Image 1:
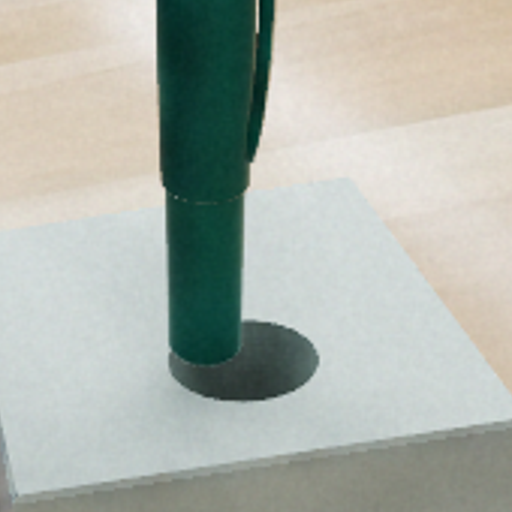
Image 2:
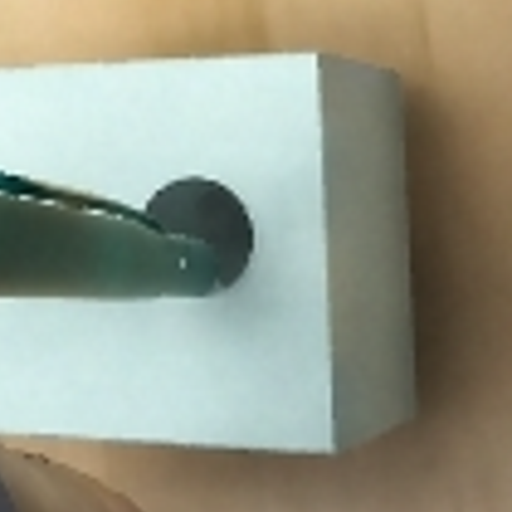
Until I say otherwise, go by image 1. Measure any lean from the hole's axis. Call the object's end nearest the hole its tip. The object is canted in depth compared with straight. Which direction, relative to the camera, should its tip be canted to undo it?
Toward the camera
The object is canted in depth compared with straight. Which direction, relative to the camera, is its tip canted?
Away from the camera
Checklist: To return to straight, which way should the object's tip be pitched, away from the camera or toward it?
The tip should be pitched 3° toward the camera.
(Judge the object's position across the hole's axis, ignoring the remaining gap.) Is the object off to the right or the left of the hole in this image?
The left
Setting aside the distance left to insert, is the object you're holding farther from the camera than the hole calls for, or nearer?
Nearer
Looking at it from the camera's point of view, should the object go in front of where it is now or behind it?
behind
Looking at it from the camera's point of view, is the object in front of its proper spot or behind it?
front
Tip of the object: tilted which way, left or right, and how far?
5° to the left
